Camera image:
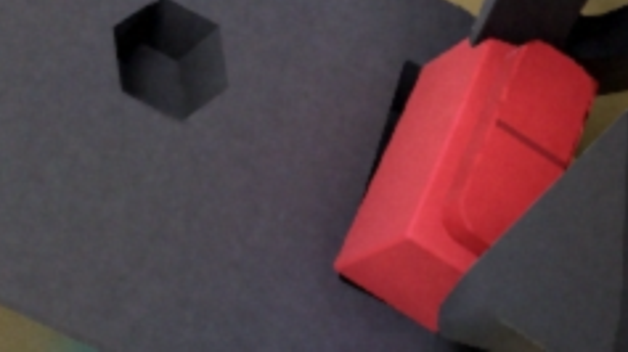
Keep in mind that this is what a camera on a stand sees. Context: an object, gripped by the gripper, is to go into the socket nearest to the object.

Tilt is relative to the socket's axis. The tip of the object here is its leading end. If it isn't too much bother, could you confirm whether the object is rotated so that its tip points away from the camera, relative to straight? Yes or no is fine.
Yes
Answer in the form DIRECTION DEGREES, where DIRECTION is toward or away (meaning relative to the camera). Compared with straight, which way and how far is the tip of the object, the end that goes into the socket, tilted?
away 3
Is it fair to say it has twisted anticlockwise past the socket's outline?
No
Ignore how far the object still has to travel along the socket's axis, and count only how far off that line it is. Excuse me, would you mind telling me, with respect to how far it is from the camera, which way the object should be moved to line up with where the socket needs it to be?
Farther from the camera
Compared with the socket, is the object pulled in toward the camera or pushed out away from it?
Pulled in
